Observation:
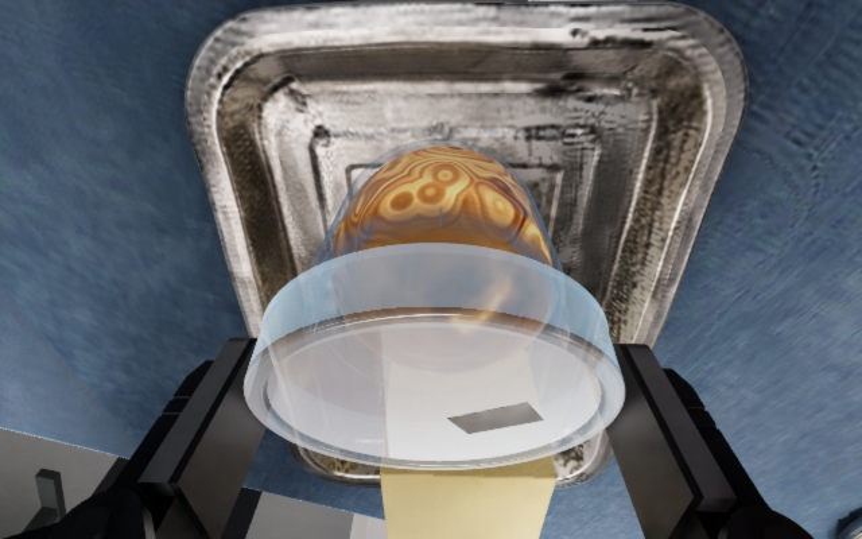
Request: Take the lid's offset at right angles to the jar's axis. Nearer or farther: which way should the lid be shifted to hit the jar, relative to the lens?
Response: Farther
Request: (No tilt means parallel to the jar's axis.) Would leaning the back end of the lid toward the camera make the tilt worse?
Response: No
